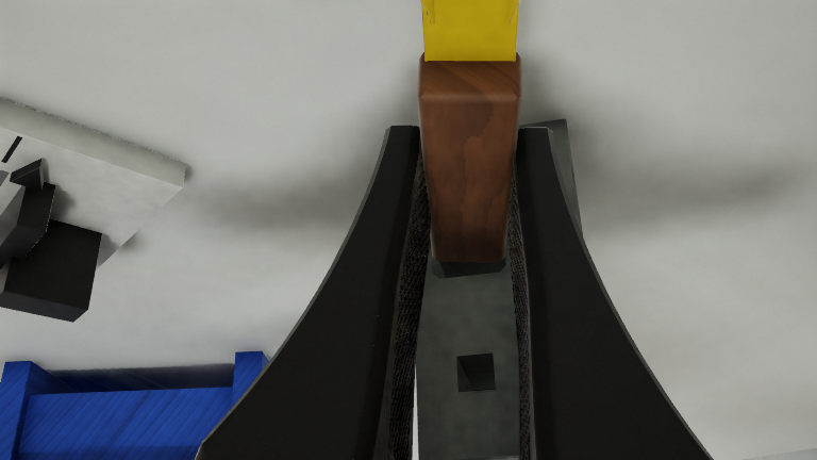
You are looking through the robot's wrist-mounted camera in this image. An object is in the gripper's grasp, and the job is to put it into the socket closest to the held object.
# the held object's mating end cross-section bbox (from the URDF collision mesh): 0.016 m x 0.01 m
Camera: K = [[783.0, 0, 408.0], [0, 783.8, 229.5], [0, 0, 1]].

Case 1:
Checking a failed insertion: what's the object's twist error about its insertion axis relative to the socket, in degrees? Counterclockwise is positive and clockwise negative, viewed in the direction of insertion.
-5°

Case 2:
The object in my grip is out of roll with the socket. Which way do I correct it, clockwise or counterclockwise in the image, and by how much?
Counterclockwise, by 5°.

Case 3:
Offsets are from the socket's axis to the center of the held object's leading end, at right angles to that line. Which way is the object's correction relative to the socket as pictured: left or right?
Left

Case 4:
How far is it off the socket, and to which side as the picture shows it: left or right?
0.8 mm to the right

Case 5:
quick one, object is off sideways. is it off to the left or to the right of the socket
to the right

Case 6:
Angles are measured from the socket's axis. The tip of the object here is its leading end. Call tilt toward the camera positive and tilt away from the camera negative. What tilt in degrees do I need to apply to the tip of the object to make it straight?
+4°

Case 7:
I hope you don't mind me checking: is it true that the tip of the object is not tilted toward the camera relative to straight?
Yes

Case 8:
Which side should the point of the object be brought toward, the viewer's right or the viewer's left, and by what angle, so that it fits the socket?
The viewer's right, 8°

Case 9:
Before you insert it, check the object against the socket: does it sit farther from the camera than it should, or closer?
Closer
